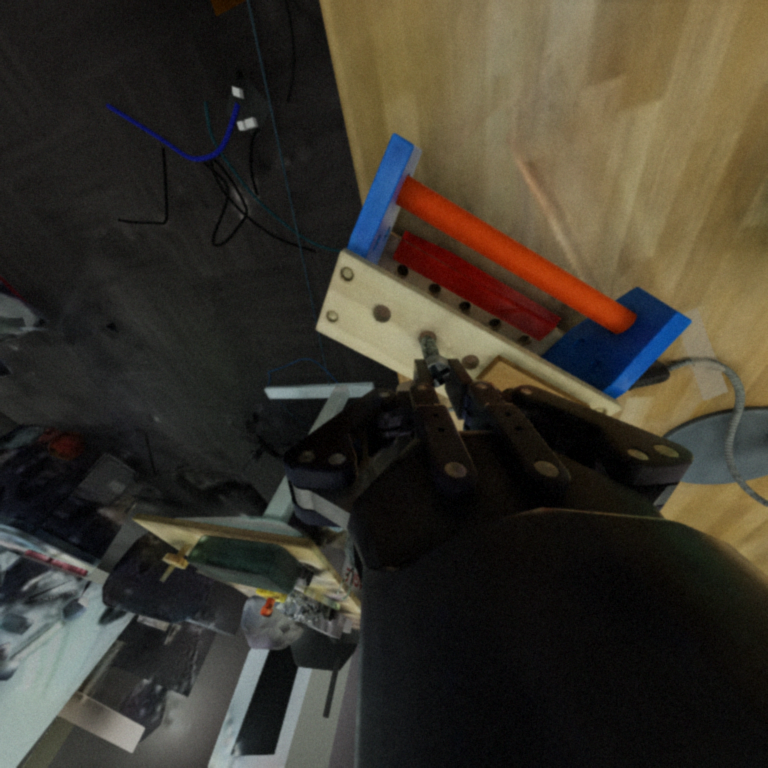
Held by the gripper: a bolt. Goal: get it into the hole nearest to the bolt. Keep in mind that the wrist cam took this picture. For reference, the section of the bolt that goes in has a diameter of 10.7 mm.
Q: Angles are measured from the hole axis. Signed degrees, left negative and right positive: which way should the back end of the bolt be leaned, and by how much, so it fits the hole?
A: -12°
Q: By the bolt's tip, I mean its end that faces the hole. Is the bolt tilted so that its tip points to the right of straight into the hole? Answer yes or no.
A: no
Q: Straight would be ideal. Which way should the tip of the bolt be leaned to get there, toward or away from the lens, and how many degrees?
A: Toward the lens, 5°
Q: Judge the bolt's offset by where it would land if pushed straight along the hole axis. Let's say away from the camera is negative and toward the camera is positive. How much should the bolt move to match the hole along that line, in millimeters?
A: -2.2 mm
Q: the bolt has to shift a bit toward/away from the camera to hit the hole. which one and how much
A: away, 2.2 mm
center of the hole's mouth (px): (427, 338)
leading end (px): (426, 339)
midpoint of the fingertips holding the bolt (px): (434, 373)
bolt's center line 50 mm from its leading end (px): (437, 374)
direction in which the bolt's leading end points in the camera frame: [0.00, -0.57, 0.82]
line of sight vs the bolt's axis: 27°
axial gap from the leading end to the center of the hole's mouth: 4.7 mm
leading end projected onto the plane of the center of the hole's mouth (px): (426, 336)
